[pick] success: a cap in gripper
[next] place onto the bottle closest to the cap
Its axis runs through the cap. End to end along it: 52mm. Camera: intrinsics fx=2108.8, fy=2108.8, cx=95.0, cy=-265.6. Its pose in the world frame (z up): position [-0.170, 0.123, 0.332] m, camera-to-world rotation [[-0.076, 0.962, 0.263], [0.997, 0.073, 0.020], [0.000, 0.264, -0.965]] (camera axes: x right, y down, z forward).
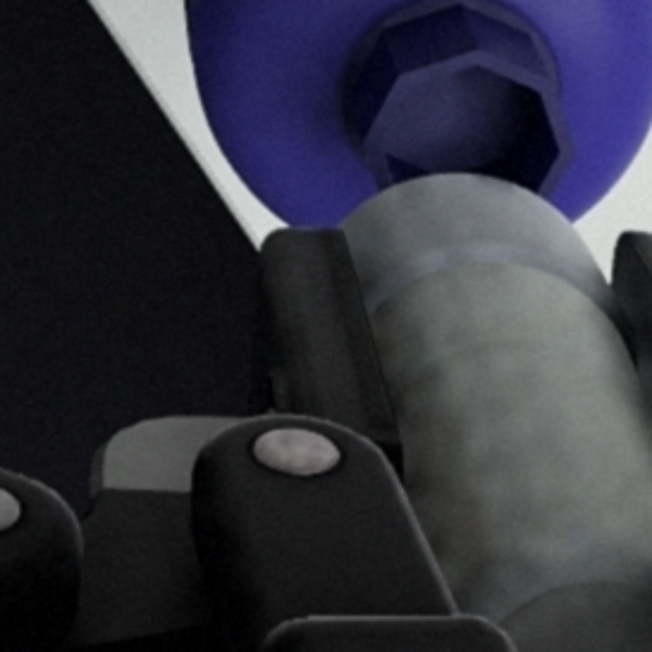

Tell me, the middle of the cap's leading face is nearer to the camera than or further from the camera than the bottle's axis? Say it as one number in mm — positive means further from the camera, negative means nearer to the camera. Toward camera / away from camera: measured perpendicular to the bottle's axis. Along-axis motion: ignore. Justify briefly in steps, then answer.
Leading end at (451, 315), bottle at (469, 147)
Gap along the axis ≈ 23.9 mm
Pushed straight on, it lands at (409, 180)
Its miss has a component of 13.0 px further from the camera
Scale that way ≈ 9.77 px/mm
Offset = 13.0 / 9.77 = 1.3 mm
Answer: 1.3
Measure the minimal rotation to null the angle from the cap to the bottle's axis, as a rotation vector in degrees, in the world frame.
[-1, 6, 0]
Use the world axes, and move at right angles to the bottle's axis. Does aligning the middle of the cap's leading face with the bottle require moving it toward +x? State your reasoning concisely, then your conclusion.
Move to the right ≈ 6.2 mm, along [-0.40, 0.91, 0.00]
Move further from the camera ≈ -1.3 mm, along [0.91, 0.40, 0.00]
x: 6.2 × -0.4 + -1.3 × 0.91 = -3.7 mm
Answer: No
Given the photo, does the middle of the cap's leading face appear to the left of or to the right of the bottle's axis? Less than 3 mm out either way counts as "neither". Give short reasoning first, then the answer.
Leading end at (451, 315), bottle at (469, 147)
Gap along the axis ≈ 23.9 mm
Pushed straight on, it lands at (409, 180)
Its miss has a component of 67.0 px to the left
Scale that way ≈ 10.81 px/mm
Offset = 67.0 / 10.81 = 6.2 mm
Answer: Left
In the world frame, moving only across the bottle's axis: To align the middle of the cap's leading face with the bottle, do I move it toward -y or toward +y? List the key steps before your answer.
Move to the right ≈ 6.2 mm, along [-0.40, 0.91, 0.00]
Move further from the camera ≈ -1.3 mm, along [0.91, 0.40, 0.00]
y: 6.2 × 0.91 + -1.3 × 0.4 = 5.1 mm
Answer: +y
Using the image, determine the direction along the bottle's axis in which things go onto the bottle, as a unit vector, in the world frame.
[0.00, 0.00, -1.00]
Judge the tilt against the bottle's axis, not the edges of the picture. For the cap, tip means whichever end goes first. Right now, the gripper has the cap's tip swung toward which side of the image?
Left
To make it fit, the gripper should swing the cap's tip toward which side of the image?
Right
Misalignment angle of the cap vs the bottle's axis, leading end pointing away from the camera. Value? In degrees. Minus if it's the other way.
6
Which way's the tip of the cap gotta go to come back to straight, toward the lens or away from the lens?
Toward
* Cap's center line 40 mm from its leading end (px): (553, 590)
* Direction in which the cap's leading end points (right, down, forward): [0.00, -0.16, 0.99]
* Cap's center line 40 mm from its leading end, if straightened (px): (553, 647)
